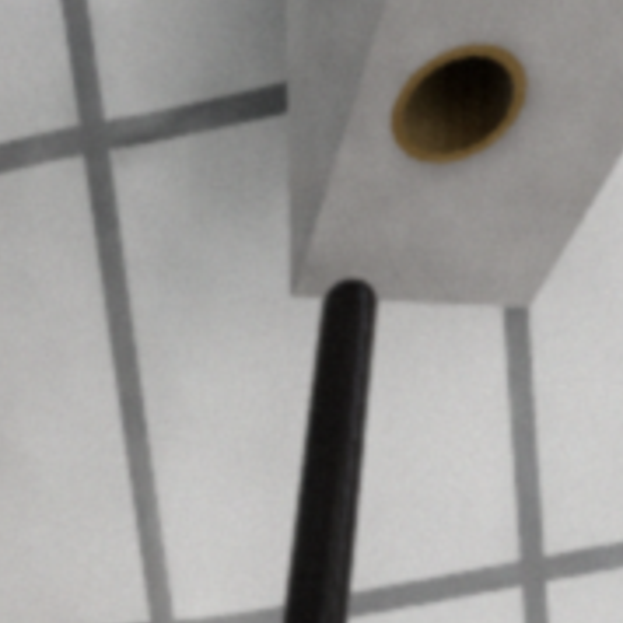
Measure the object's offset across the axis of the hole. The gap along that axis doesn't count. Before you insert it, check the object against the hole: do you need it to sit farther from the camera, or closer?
Closer

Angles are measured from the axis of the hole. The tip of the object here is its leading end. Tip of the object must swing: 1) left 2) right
1

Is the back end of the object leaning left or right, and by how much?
Left, 7°

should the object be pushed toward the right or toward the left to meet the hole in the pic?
toward the right

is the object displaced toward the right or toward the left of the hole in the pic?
toward the left

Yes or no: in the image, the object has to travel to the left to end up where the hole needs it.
No

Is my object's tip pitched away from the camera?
Yes.
